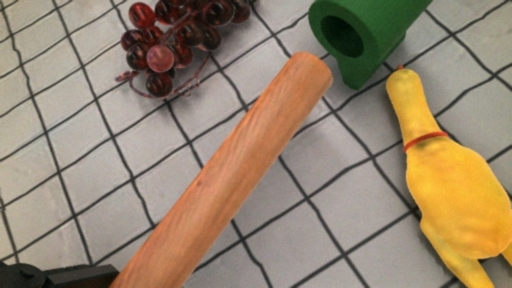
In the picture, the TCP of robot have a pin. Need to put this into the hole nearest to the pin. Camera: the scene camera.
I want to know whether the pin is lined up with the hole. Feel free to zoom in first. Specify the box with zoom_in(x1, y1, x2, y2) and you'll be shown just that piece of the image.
zoom_in(200, 0, 460, 260)
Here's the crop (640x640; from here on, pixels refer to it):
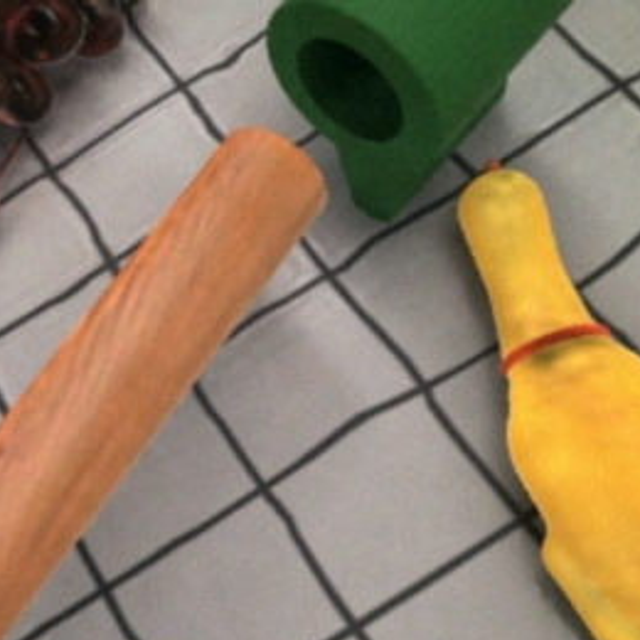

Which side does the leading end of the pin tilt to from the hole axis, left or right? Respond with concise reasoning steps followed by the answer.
Leading end at (277, 169)
50 mm back along its center line: (144, 343)
If it were straight, that would be at (124, 335)
The difference has a component of 19.5 px right
At about 4.82 px/mm, that's 19.5 / 4.82 = 4.0 mm
Its tail end leans asin(4.0 / 50) = 5° that way, so its leading end points left
Final answer: left

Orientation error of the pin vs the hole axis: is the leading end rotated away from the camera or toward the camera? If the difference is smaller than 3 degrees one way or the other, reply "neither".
away

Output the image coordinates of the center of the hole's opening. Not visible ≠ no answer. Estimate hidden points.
(348, 92)

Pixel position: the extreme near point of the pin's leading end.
(299, 144)

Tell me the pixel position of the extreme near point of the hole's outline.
(373, 64)

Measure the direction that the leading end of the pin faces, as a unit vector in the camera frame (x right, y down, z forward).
[0.59, -0.77, 0.26]

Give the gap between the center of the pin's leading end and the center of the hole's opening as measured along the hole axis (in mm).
24.6 mm

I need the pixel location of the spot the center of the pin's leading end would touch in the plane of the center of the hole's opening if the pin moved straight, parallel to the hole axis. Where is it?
(348, 92)
